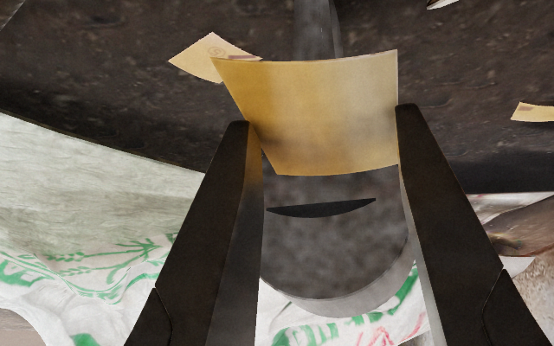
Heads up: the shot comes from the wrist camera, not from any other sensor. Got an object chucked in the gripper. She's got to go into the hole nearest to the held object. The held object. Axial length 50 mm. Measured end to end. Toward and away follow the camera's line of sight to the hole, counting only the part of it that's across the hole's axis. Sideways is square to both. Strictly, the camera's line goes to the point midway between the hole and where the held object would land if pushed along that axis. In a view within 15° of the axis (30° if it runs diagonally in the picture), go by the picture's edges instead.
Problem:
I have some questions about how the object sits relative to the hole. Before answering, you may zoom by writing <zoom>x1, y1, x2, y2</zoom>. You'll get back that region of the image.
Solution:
<zoom>180, 0, 510, 330</zoom>
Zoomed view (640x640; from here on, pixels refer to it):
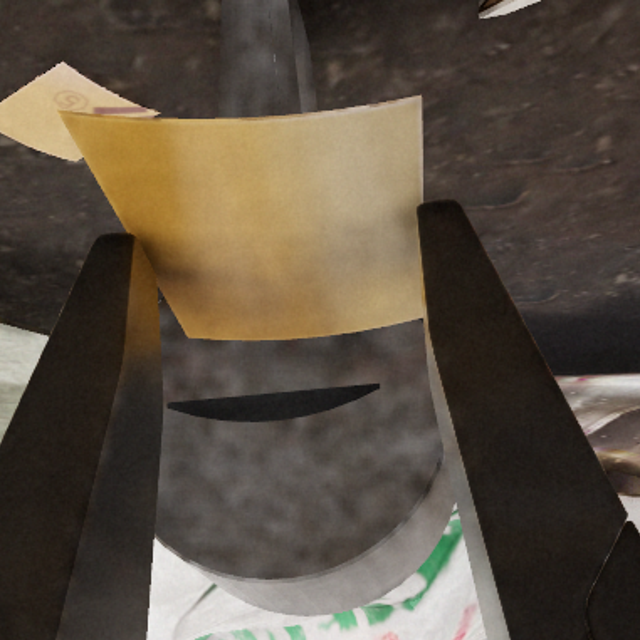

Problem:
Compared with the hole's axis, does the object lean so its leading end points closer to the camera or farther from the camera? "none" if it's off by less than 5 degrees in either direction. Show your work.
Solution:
Leading end at (306, 333)
50 mm back along its center line: (207, 99)
If it were straight, that would be at (210, 113)
The difference has a component of 13.6 px farther from the camera
At about 10.69 px/mm, that's 13.6 / 10.69 = 1.3 mm
Its back end leans asin(1.3 / 50) = 1° that way, so its leading end points closer to the camera
Answer: none

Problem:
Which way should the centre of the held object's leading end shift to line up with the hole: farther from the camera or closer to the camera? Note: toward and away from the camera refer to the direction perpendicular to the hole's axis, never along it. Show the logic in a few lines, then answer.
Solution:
Leading end at (306, 333), hole at (272, 407)
Gap along the axis ≈ 32.0 mm
Pushed straight in, it lands at (340, 412)
Its miss has a component of 35.6 px closer to the camera
Scale that way ≈ 6.72 px/mm
Offset = 35.6 / 6.72 = 5.3 mm
Answer: Farther
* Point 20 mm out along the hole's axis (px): (244, 361)
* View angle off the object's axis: 24 degrees
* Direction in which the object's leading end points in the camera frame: [0.24, 0.37, 0.90]
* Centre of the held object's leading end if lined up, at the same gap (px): (224, 328)
